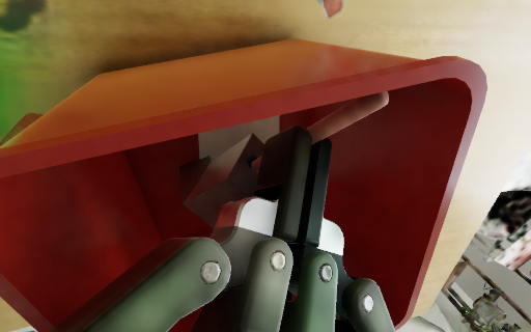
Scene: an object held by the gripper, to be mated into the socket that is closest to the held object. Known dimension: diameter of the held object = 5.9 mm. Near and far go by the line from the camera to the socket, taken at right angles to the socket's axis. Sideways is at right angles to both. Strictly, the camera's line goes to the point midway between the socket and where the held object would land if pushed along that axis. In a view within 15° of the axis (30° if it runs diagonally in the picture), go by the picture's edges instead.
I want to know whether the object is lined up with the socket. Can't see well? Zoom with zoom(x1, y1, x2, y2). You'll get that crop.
zoom(200, 100, 310, 210)
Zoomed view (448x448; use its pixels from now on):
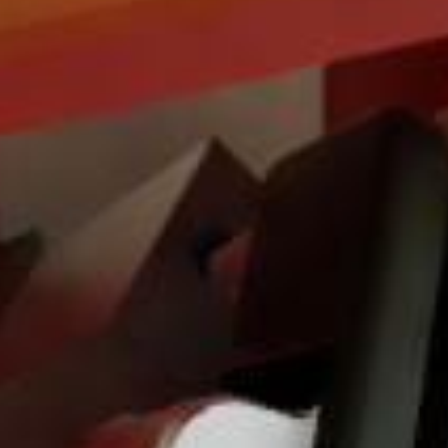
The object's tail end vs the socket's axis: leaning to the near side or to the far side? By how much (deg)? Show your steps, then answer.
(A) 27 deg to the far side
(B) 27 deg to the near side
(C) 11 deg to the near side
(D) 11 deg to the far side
Leading end at (225, 277)
10 mm back along its center line: (278, 247)
If it were straight, that would be at (289, 241)
The difference has a component of 11.5 px to the near side
At about 6.21 px/mm, that's 11.5 / 6.21 = 1.9 mm
Its tail end leans asin(1.9 / 10) = 11° that way, so its leading end points to the far side
=> C
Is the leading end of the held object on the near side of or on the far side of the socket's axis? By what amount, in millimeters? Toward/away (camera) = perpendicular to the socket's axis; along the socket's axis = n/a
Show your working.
Leading end at (225, 277), socket at (217, 255)
Gap along the axis ≈ 2.2 mm
Pushed straight in, it lands at (211, 285)
Its miss has a component of 19.3 px to the near side
Scale that way ≈ 6.18 px/mm
Offset = 19.3 / 6.18 = 3.1 mm
=> Near side, 3.1 mm
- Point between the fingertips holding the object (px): (397, 160)
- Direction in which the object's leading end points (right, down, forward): [-0.55, 0.31, 0.77]
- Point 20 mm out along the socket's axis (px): (346, 178)
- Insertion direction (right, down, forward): [-0.67, 0.37, 0.64]
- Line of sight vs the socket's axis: 48 deg
